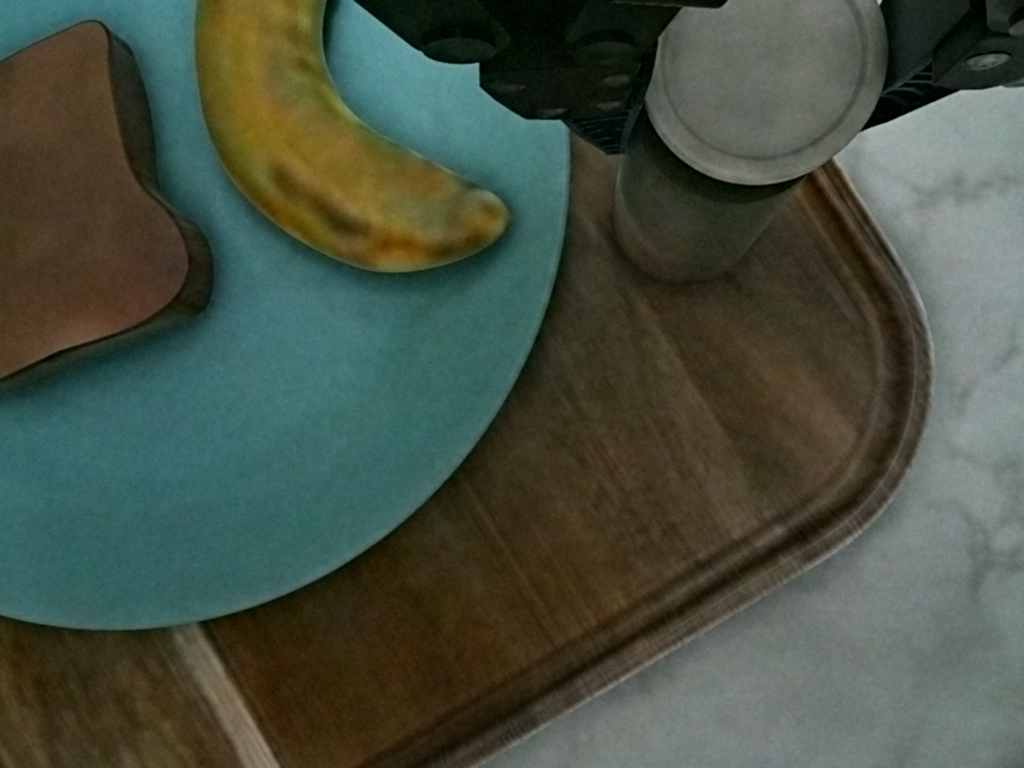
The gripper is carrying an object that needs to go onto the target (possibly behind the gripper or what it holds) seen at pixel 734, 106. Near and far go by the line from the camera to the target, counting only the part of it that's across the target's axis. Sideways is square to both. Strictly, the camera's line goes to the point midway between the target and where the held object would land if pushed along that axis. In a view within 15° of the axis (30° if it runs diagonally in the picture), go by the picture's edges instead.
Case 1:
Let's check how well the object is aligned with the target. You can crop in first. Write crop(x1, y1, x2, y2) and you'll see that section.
crop(540, 0, 950, 410)
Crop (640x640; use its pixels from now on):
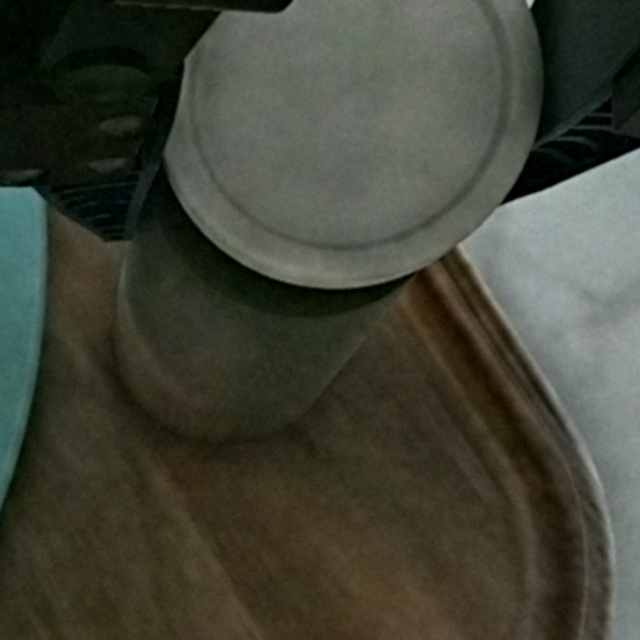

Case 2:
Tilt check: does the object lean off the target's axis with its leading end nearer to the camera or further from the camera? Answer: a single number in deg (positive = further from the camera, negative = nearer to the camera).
+3

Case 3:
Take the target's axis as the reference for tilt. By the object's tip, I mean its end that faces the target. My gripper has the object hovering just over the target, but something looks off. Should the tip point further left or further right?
Further right.

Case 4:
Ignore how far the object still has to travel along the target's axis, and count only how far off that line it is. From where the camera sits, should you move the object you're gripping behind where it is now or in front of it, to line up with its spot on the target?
In front
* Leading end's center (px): (339, 104)
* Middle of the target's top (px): (303, 165)
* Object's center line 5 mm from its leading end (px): (349, 88)
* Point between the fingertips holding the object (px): (287, 189)
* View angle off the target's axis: 22 degrees
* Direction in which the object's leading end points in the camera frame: [0.07, -0.02, 1.00]
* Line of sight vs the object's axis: 22 degrees
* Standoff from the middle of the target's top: 13.2 mm
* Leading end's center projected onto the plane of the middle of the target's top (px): (316, 148)
